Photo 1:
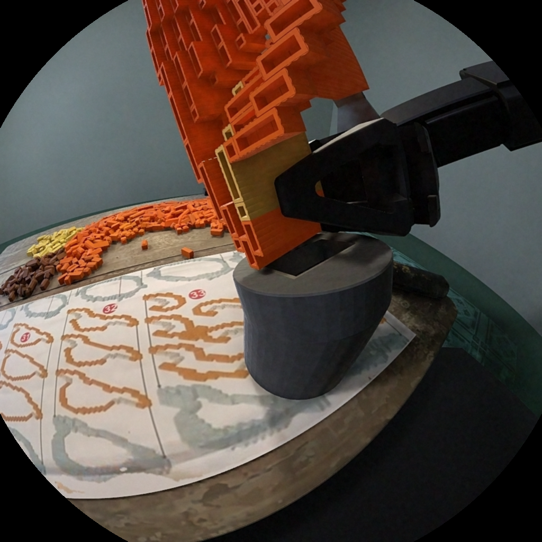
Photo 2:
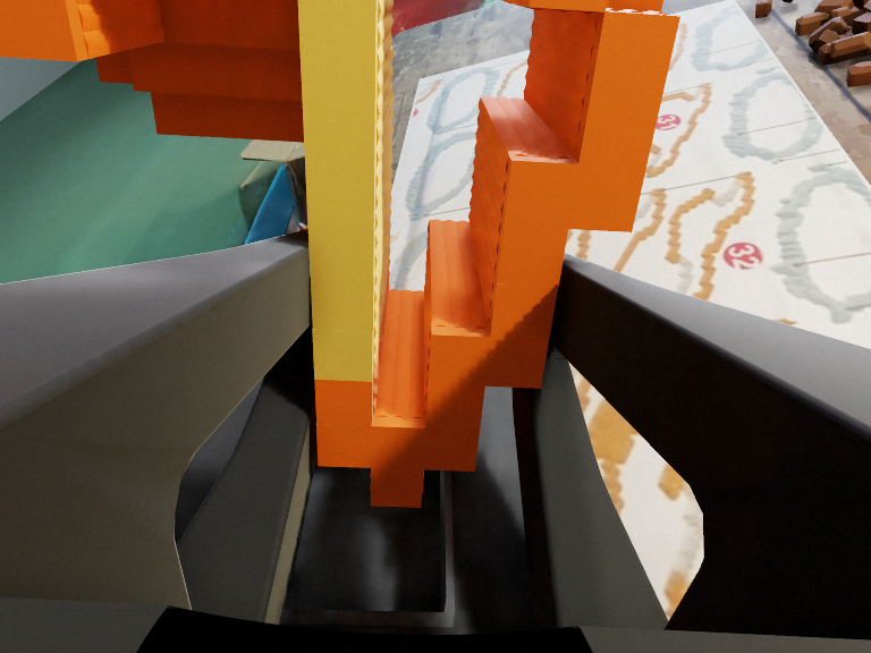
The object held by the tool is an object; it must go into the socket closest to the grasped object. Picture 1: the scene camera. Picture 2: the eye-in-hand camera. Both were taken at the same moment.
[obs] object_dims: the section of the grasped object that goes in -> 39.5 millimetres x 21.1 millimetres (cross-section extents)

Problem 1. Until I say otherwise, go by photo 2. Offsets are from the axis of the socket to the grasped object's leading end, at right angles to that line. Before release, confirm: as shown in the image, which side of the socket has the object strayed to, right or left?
Right
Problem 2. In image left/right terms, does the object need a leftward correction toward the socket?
Yes
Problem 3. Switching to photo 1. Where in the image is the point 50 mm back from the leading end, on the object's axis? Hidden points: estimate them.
(253, 139)
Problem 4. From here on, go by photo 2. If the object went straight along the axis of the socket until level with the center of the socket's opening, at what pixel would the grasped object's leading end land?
(400, 441)
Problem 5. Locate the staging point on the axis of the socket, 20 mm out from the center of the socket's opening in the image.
(367, 388)
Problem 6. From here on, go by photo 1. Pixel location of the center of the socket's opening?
(311, 253)
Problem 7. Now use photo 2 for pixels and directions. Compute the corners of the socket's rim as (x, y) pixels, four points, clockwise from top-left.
(316, 390), (443, 394), (446, 612), (266, 608)
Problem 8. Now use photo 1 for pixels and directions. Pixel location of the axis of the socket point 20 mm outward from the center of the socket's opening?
(304, 211)
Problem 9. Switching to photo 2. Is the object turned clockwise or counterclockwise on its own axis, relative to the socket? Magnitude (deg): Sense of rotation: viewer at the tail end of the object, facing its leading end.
0°
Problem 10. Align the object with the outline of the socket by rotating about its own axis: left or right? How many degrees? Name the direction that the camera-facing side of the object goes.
0°
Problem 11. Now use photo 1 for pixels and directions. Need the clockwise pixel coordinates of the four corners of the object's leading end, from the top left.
(250, 267), (311, 230), (322, 231), (260, 270)
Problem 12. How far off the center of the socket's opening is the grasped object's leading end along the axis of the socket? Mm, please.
5.4 mm
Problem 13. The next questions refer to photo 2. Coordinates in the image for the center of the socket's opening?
(370, 482)
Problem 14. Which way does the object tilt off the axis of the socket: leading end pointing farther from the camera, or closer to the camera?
closer
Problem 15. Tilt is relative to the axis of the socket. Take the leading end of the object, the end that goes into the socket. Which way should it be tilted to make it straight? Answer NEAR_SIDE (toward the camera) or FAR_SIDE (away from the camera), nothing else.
FAR_SIDE
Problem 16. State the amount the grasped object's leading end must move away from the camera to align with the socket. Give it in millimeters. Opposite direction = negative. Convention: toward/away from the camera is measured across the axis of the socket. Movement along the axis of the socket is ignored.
-8.6
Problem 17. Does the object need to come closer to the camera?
Yes.
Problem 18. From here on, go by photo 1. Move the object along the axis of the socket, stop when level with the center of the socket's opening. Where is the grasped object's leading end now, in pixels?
(291, 258)
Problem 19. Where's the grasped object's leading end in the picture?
(289, 247)
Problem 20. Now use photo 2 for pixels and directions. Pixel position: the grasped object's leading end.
(400, 419)
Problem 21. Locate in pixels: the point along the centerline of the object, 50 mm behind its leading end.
(413, 101)
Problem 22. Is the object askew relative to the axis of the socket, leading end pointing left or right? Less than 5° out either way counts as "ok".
ok
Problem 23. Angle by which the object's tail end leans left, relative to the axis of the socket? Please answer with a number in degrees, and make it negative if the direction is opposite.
-1
